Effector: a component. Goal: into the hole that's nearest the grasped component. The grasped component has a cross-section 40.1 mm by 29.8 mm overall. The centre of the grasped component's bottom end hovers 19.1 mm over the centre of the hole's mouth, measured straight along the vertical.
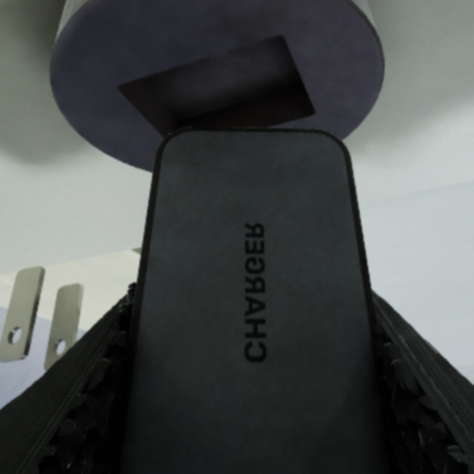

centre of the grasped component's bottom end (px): (251, 161)
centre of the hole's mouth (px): (221, 101)
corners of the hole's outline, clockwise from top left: (115, 86), (282, 33), (316, 114), (176, 152)
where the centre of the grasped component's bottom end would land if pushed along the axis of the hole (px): (246, 99)
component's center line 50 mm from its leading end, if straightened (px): (272, 411)
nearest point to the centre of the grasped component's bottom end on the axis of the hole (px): (224, 163)
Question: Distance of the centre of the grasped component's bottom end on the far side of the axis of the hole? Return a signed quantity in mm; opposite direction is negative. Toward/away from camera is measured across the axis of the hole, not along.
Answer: 0
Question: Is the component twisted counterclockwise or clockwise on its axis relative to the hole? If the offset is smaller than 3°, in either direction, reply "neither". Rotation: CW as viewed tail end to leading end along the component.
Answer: clockwise
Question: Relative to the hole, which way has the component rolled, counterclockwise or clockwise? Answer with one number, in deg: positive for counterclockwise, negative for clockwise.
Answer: -21.8
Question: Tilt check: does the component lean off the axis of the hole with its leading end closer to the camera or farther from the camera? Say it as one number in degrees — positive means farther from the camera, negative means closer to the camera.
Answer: -0.3
